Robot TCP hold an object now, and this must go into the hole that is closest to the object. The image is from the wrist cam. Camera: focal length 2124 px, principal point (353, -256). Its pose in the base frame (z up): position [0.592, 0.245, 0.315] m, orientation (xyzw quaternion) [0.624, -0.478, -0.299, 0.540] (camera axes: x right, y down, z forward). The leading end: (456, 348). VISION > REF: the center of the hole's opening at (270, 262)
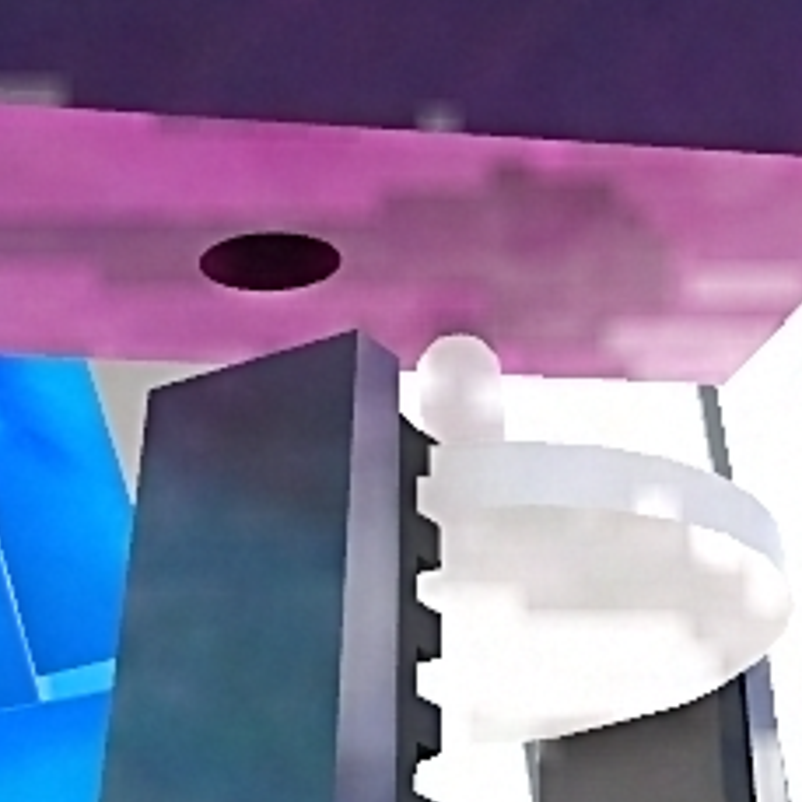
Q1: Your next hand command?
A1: Swing the object's back end 5.6° away from the camera, pivoting on its leading end. Move the object 10 mm left and 11 mm towards the camera. Then slide it straight in.
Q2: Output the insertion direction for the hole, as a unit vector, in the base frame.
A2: [-0.34, -0.23, -0.91]
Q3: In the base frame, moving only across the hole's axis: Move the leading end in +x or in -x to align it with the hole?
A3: +x
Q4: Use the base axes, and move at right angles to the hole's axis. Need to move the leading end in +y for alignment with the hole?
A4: yes
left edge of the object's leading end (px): (416, 350)
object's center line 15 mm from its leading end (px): (478, 614)
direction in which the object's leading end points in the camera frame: [-0.04, -0.73, 0.68]
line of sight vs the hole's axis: 66.4°
